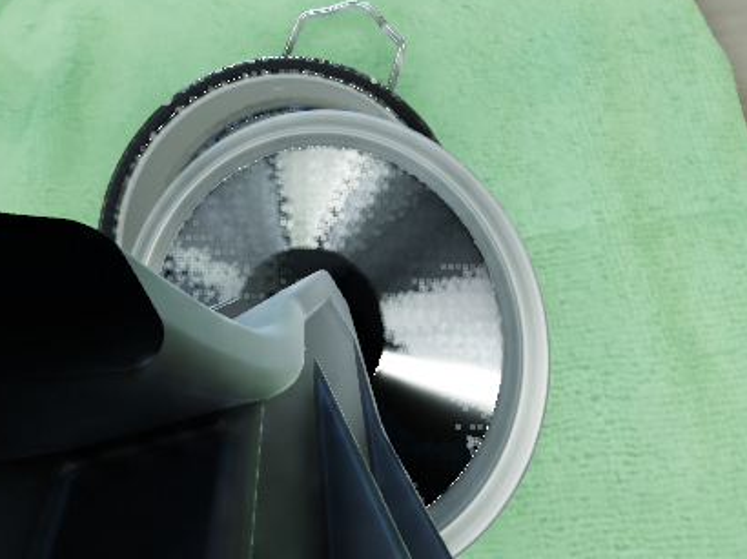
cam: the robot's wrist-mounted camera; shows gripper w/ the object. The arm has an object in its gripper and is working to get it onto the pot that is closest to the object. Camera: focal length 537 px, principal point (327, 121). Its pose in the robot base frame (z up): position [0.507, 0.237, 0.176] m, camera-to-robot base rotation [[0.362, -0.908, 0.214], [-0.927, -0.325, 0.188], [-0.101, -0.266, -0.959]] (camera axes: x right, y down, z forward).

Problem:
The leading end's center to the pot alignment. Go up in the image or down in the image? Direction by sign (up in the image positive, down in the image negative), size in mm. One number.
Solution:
22.2
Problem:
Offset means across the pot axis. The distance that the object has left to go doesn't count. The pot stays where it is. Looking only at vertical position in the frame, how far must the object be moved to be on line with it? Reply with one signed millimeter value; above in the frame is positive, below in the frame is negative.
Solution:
+22.2 mm
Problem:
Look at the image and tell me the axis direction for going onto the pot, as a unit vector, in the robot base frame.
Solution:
[0.00, 0.00, -1.00]
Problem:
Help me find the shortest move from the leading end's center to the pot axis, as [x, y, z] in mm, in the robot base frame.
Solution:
[16.3, 19.3, 0.0]
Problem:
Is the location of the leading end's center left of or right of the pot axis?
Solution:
Right
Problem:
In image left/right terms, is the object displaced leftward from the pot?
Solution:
No
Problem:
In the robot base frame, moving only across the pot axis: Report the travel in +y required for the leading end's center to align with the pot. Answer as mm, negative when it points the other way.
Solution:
19.3
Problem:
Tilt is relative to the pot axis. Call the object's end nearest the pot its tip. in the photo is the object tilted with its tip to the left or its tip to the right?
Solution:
right
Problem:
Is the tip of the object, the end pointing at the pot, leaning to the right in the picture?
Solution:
Yes
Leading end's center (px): (311, 325)
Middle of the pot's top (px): (275, 230)
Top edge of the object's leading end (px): (312, 137)
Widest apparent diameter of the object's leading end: 416 px
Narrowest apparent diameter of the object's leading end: 371 px
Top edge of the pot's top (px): (279, 54)
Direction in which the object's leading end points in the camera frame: [0.27, 0.24, 0.93]
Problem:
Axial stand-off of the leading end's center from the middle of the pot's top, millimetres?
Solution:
Unclear from nearly end-on: probably 12 to 28 mm. A look from the side would help.
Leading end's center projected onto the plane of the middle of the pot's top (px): (320, 319)
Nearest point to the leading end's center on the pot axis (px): (261, 225)
